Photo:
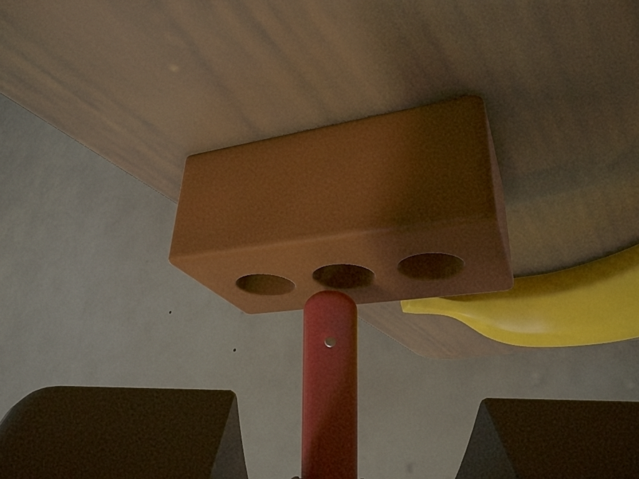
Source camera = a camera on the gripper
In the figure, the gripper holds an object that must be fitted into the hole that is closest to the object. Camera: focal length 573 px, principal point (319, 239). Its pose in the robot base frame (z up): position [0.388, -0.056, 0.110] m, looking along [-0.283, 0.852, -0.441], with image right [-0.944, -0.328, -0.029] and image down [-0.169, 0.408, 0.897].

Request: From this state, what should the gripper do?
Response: Swing the object's back end 5° further from the camera, pivoting on its leading end. Shift the object 4.1 mm to the right. Then push it straight in.
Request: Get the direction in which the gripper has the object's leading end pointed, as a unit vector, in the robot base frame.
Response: [-0.02, 0.09, -1.00]
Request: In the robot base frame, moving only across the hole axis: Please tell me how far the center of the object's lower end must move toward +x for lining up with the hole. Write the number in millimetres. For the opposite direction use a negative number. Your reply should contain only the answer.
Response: -3.8
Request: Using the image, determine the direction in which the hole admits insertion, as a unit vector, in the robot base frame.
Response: [0.00, 0.00, -1.00]
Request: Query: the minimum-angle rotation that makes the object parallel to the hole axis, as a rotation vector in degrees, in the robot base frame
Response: [-5, -1, 0]
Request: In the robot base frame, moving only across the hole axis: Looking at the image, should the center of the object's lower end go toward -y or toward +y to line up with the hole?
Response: -y
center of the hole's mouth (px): (343, 276)
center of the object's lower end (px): (330, 294)
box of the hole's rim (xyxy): [312, 264, 375, 288]
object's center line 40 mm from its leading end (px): (329, 423)
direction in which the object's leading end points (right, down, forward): [0.02, -0.86, 0.52]
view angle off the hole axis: 68°
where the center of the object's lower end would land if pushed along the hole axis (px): (330, 276)
